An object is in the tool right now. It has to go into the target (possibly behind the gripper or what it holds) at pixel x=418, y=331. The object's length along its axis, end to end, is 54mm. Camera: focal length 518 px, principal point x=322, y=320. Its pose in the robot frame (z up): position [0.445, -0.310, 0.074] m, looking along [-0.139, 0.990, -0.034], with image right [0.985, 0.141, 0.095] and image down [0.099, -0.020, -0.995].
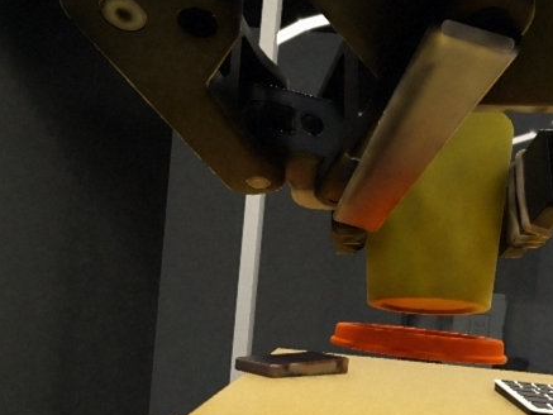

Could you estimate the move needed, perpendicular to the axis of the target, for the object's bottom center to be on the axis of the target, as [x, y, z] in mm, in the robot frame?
[-1.9, 0.1, 0.0]
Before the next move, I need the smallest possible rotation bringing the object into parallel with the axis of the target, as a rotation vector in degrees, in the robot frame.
[8, 2, 0]
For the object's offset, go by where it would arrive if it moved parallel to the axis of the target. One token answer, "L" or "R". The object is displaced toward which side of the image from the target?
R
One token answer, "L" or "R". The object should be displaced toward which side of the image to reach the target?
L
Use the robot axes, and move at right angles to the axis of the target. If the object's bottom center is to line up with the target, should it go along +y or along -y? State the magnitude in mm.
Can't tell exactly from this view: probably between 18.0 mm -y and 9.0 mm +y. A closer look or another angle would help.
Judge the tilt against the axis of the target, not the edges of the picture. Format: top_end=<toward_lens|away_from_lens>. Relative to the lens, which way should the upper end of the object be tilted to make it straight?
top_end=toward_lens
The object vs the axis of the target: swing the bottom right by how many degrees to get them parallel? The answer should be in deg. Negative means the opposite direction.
-3
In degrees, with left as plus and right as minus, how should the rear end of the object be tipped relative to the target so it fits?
-3°
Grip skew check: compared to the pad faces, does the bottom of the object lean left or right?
Left
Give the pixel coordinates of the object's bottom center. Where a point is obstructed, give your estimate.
x=427, y=307
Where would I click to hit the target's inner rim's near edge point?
x=417, y=334
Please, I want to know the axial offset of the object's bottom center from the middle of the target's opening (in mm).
7.5 mm
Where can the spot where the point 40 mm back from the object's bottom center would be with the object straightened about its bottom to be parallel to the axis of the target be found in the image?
x=440, y=174
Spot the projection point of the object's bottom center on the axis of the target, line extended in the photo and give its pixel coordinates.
x=420, y=306
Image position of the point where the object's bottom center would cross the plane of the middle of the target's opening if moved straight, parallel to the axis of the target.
x=424, y=332
